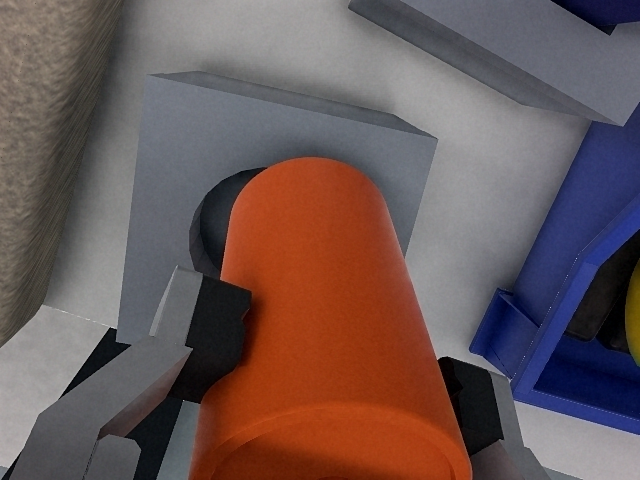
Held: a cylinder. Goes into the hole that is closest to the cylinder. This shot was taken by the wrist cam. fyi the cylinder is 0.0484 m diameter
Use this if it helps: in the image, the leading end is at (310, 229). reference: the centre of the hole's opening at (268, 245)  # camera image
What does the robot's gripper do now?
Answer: Swing the cylinder's back end 3° to the left and 14° toward the viewer, pivoting on its leading end. Shift the cylinder 13 mm to the left and 11 mm away from the viewer. Then push it straight in.

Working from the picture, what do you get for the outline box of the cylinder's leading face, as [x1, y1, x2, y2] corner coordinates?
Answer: [229, 155, 388, 292]

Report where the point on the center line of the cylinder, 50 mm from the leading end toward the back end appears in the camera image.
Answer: (319, 346)

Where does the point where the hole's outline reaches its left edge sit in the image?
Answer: (188, 240)

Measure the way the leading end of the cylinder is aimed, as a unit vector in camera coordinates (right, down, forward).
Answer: [-0.06, -0.55, 0.84]

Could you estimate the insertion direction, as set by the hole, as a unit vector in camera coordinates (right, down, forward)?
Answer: [-0.03, -0.32, 0.95]

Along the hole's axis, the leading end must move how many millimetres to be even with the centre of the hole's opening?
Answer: 14 mm

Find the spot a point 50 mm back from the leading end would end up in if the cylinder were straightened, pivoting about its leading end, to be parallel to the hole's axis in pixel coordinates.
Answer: (313, 298)

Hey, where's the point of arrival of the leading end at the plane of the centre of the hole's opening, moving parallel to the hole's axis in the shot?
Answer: (309, 217)
